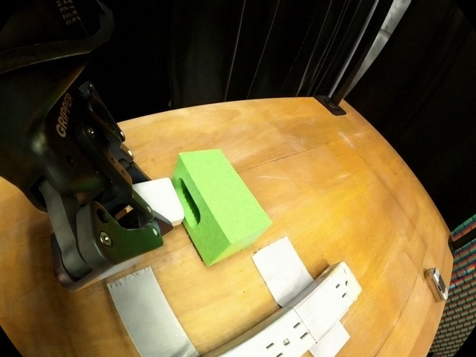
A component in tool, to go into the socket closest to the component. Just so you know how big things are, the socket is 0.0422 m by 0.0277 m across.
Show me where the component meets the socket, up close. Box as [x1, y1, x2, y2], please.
[110, 150, 240, 280]
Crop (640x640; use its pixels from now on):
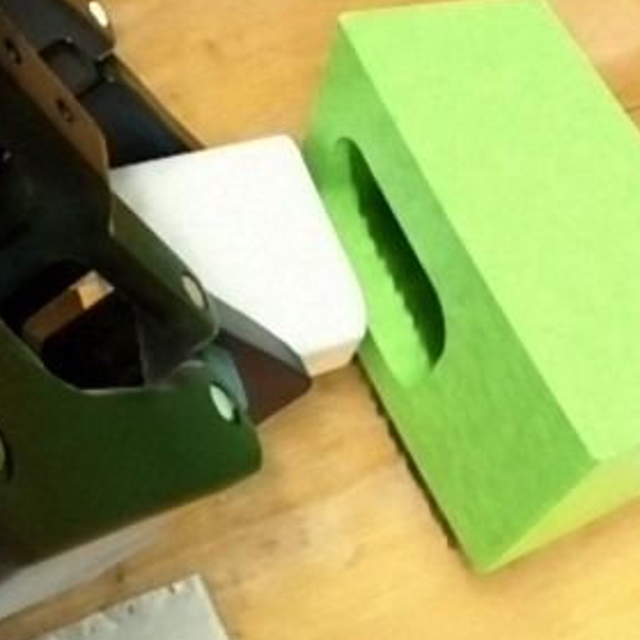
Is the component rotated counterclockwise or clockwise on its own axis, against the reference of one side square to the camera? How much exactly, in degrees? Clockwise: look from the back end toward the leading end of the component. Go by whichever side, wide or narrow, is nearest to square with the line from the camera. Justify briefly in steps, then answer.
Across its leading end, its midline runs from [271, 158] to [355, 350]
Square to the camera, that would run from [282, 141] to [341, 359]
So it's rolled about 24° counterclockwise
Answer: counterclockwise, 24°
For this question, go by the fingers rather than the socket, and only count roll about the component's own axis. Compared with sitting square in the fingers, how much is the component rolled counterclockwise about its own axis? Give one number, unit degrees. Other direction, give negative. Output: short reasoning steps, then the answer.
Across its leading end, its midline runs from [271, 158] to [355, 350]
Square in the fingers, that would run from [268, 169] to [359, 341]
So it's rolled about 9° clockwise
Answer: -9
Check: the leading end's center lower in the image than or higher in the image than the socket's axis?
higher
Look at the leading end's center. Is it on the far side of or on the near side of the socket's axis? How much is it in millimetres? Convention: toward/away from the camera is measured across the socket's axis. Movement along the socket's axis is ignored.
far side, 19.7 mm
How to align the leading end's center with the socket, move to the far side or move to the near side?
near side
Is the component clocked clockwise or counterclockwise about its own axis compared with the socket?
clockwise
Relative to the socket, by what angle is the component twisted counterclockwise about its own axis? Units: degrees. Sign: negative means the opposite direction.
-6
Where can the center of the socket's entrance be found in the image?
[375, 264]
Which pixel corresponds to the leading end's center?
[310, 250]
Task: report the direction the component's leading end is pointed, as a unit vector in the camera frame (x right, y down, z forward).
[0.73, -0.18, 0.66]
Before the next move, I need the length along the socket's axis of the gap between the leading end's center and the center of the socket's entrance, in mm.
3.3 mm
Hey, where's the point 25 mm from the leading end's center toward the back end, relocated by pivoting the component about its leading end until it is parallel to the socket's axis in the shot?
[183, 282]
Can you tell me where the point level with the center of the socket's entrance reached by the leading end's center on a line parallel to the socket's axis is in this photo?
[326, 247]
